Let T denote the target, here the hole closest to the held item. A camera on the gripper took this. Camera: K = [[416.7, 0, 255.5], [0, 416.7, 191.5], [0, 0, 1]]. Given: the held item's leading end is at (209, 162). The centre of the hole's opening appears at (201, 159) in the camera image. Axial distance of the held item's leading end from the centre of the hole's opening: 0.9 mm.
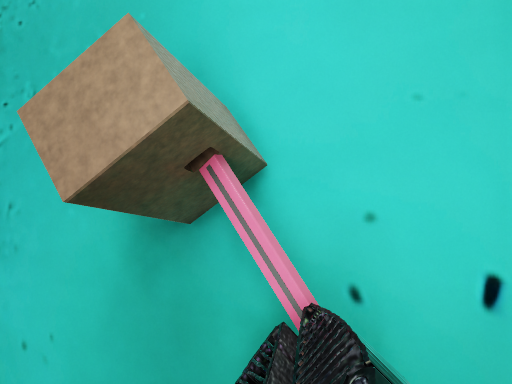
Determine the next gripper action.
Roll the held item 17° clockwise, as seen from its tail end. Move the held item 2.4 mm to the left and 4.8 mm toward the viewer. Then guide it straight in.
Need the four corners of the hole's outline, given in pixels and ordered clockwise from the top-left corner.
(182, 167), (210, 146), (219, 152), (193, 172)
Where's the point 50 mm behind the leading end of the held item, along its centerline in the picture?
(273, 262)
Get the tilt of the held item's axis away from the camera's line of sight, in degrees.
67°
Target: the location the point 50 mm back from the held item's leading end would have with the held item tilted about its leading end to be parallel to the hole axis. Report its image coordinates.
(275, 261)
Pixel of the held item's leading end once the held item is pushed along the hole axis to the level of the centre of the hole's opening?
(208, 160)
